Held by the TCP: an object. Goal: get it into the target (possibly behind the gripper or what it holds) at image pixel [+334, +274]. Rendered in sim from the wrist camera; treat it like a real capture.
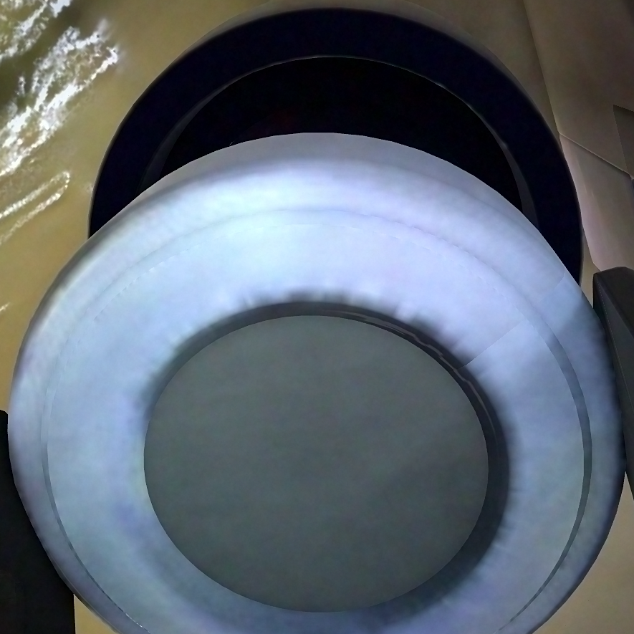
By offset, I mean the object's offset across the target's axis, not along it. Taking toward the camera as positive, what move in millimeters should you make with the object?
4.5 mm

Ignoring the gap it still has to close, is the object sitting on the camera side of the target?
No
